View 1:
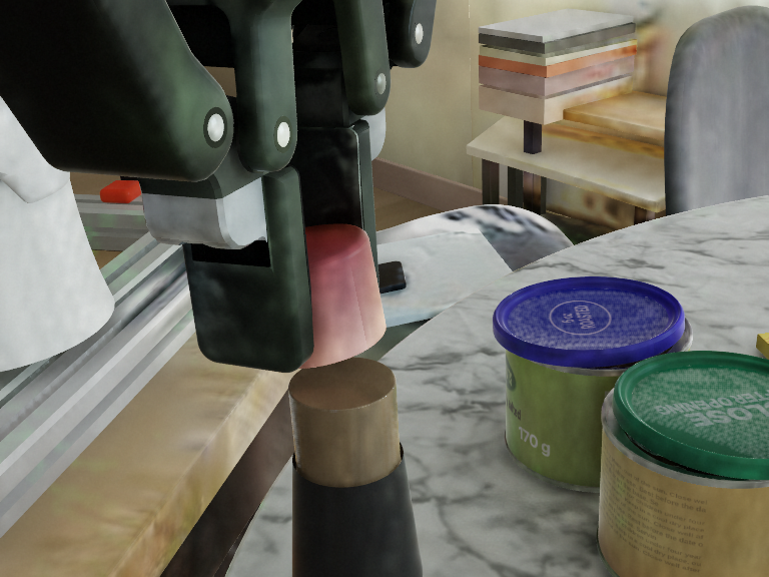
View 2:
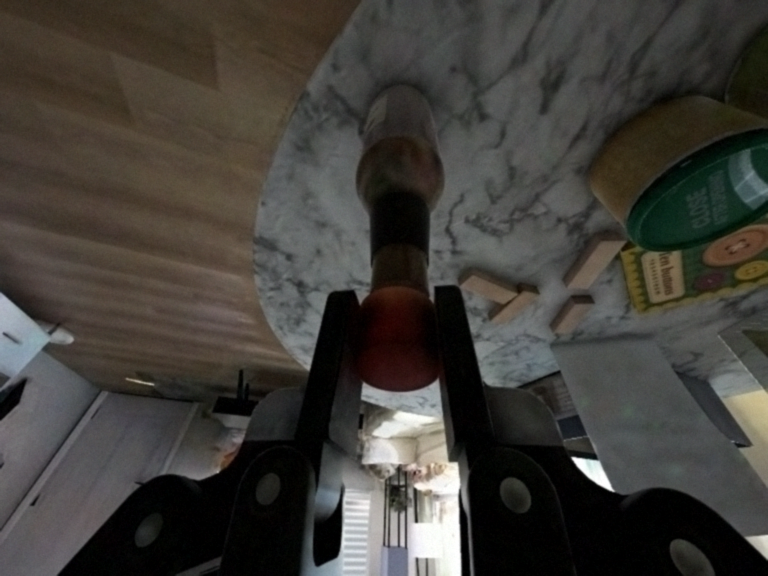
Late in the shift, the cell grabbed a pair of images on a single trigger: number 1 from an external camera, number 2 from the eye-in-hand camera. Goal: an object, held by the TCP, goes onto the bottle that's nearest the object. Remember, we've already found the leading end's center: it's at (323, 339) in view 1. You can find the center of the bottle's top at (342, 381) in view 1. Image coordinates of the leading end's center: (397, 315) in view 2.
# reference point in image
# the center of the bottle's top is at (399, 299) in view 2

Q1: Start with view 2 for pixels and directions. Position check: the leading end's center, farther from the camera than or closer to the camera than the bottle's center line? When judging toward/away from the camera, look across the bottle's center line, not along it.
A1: closer
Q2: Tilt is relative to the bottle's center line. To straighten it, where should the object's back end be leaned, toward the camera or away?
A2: It should be leaned away from the camera.
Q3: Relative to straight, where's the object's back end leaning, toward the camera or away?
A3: It's leaning toward the camera.
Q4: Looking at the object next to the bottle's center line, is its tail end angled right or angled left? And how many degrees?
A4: 1° left
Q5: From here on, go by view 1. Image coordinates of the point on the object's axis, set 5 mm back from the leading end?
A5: (317, 315)
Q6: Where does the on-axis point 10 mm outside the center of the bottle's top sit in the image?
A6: (338, 336)
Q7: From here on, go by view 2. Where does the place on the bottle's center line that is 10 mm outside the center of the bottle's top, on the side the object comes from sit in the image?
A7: (399, 323)
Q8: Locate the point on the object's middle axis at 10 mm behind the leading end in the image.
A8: (396, 341)
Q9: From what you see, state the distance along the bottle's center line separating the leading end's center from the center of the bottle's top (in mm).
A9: 9.1
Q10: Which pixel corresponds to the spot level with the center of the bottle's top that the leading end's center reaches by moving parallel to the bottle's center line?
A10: (397, 293)
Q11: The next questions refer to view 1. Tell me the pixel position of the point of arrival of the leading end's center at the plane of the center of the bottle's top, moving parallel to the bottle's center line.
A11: (327, 380)
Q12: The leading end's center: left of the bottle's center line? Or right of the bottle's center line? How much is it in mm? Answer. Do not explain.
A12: 2.9 mm left
